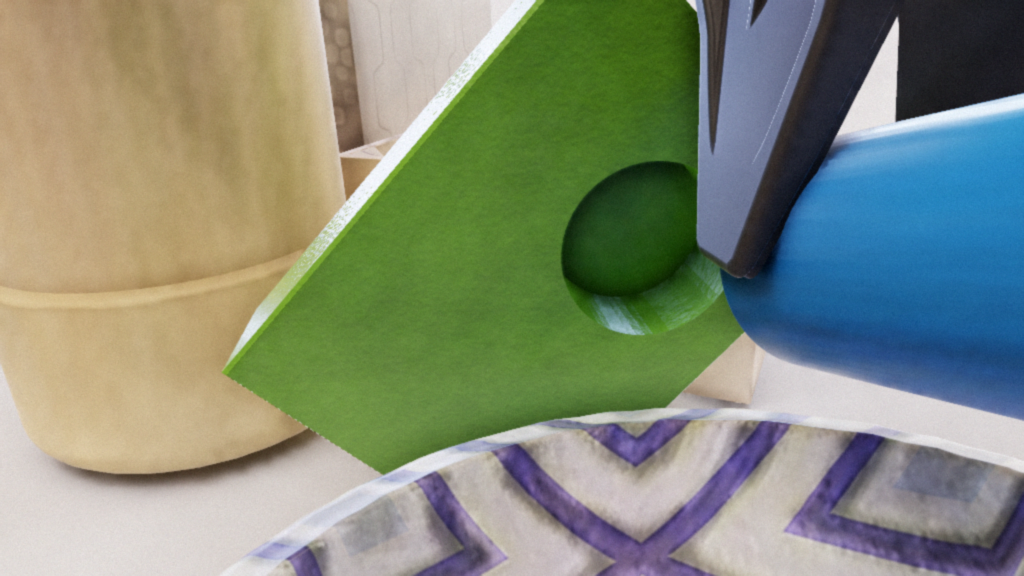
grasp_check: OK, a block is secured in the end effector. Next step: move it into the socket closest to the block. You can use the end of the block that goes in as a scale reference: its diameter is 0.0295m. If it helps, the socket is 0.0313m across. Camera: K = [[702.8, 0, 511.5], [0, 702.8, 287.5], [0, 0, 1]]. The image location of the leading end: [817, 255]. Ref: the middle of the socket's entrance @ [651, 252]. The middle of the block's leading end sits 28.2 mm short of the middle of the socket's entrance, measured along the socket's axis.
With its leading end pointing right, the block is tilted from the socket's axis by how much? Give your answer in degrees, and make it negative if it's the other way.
-8

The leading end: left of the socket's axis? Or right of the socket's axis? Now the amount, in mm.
Right, 13.1 mm

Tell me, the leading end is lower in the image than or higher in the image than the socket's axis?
Higher

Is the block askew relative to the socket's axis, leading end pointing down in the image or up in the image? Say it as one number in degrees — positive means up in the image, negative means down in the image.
-18
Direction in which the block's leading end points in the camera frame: [-0.25, -0.06, 0.97]
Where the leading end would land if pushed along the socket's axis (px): [730, 200]
